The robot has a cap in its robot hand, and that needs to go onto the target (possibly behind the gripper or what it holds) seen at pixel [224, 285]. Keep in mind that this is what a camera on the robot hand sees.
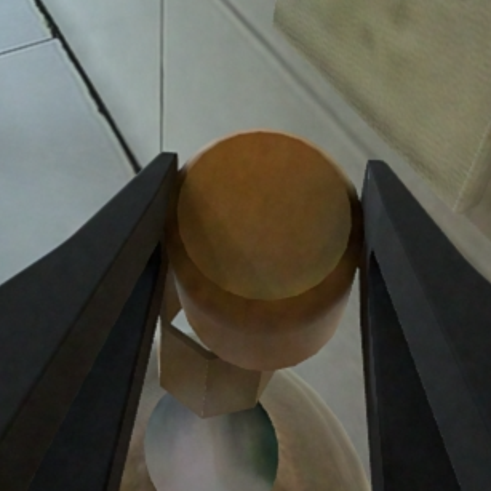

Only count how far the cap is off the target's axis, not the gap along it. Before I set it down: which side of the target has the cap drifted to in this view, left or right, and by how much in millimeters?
Right, 7.3 millimeters
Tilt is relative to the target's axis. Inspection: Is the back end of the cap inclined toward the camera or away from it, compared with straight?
The back end is inclined 11° toward the camera.
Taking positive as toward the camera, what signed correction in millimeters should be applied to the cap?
+0.8 mm
